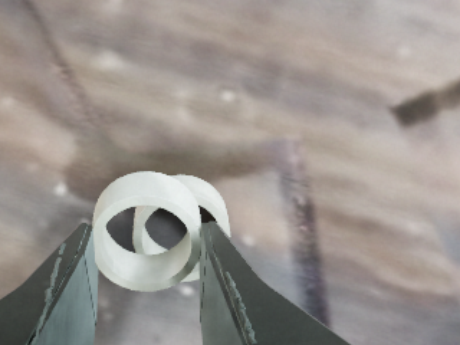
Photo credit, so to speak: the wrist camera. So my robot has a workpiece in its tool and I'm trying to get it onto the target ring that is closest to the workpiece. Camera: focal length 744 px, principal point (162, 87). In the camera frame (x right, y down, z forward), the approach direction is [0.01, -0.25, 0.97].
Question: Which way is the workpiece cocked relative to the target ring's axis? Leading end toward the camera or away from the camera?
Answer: toward
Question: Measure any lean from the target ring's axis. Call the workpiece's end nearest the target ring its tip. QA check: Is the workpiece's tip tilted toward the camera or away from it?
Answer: The tip is tilted 6° toward the camera.
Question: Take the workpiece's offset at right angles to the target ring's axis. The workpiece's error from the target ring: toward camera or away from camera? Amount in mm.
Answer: Toward camera, 9.0 mm.
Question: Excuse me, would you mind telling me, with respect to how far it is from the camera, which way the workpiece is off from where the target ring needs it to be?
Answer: Too near the camera
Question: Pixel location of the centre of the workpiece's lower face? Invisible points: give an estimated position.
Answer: (147, 218)
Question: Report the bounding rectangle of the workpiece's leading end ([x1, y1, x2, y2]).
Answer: [94, 170, 200, 263]
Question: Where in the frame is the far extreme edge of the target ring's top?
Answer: (180, 283)
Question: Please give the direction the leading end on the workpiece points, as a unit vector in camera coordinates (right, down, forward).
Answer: [0.01, -0.36, 0.93]
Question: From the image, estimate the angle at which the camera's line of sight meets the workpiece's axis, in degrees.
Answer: 31°
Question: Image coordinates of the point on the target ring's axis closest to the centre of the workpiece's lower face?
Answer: (182, 259)
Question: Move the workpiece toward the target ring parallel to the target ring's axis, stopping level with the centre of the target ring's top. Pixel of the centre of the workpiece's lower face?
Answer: (148, 199)
